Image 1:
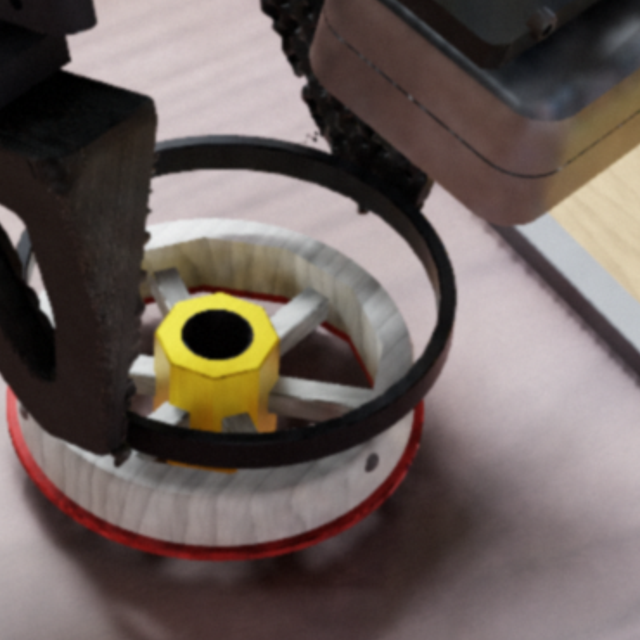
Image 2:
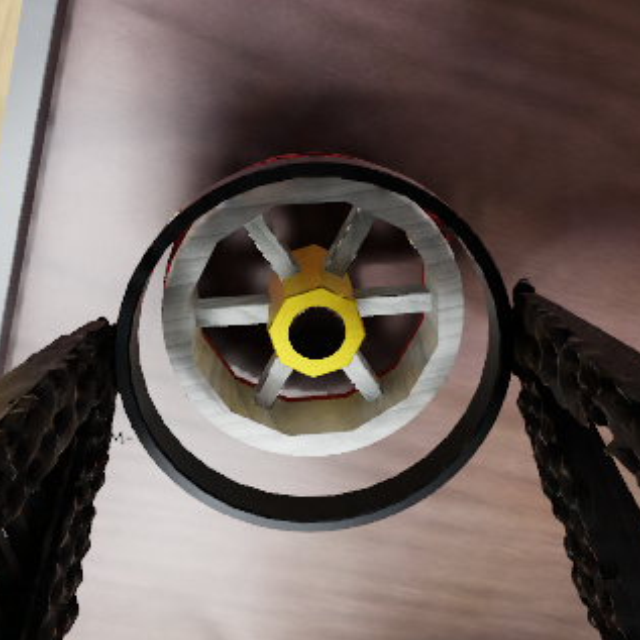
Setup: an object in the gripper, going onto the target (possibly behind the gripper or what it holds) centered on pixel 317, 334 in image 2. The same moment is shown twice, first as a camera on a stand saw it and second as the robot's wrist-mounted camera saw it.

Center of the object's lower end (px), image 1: (232, 309)
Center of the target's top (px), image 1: (216, 334)
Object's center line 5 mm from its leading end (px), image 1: (233, 286)
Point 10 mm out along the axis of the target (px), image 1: (217, 290)
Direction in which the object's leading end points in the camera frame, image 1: [-0.04, 0.72, 0.70]
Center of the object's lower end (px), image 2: (315, 341)
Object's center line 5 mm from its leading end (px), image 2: (317, 356)
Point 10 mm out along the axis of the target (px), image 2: (321, 362)
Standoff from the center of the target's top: 6.9 mm
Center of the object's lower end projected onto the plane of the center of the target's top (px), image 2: (313, 322)
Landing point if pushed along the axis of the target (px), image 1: (231, 339)
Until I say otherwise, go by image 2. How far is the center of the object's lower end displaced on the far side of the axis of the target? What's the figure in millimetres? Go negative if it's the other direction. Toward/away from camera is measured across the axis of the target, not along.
-2.6
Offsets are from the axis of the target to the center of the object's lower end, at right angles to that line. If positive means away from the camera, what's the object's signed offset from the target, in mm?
-2.6 mm
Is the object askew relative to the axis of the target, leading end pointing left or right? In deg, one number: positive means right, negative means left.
1
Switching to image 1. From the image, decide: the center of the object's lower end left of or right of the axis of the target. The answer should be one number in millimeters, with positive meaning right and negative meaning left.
2.5
